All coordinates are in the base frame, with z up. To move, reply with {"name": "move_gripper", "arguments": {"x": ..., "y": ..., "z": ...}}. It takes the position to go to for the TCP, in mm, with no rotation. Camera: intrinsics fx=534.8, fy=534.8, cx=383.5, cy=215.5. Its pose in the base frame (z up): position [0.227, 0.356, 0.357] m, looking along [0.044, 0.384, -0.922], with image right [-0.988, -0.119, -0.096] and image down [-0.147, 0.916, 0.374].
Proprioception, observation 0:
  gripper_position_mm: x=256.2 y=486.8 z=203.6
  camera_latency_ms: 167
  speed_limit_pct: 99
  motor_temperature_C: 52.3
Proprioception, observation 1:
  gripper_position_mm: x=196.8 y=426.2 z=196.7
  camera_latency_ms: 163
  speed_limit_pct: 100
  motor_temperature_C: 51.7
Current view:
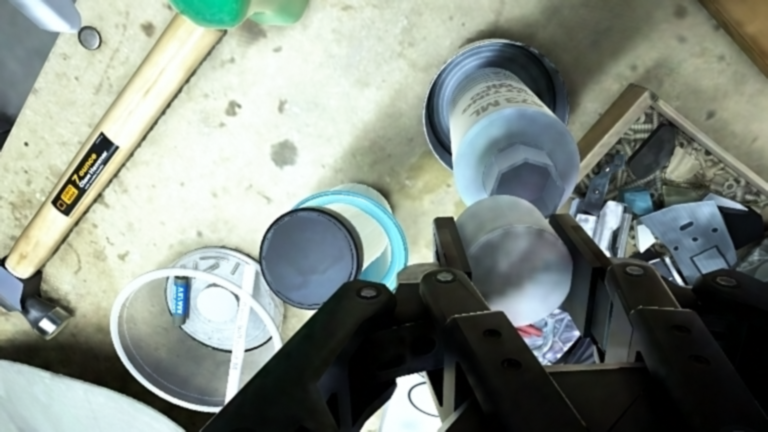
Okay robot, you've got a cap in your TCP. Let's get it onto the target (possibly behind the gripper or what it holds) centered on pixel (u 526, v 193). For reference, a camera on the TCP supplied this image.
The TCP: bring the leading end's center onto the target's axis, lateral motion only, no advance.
{"name": "move_gripper", "arguments": {"x": 185.6, "y": 417.3, "z": 196.7}}
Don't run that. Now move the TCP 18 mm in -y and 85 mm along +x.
{"name": "move_gripper", "arguments": {"x": 281.8, "y": 408.2, "z": 196.7}}
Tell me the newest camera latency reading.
163 ms
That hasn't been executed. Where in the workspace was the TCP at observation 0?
x=256.2 y=486.8 z=203.6
